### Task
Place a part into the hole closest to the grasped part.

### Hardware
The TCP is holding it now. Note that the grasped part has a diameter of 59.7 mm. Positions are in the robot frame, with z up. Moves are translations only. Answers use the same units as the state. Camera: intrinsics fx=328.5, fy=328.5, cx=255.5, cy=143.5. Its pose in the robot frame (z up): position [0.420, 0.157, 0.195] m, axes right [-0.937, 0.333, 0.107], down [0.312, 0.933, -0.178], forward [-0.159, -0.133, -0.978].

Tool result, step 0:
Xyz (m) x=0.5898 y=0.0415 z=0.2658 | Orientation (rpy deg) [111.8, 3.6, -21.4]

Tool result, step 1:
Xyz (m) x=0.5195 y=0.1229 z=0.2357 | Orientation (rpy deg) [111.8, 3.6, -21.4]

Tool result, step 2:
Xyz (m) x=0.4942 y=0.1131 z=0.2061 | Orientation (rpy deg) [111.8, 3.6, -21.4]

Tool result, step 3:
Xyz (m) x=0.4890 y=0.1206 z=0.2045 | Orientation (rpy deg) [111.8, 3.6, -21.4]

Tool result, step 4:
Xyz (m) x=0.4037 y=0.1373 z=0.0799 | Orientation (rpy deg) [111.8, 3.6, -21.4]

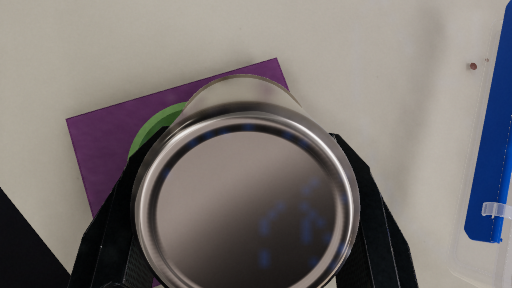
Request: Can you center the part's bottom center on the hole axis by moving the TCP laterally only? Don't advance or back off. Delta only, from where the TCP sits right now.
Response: x=0.0228 y=-0.0002 z=0.0000
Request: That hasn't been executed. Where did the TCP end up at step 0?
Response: x=0.5898 y=0.0415 z=0.2658
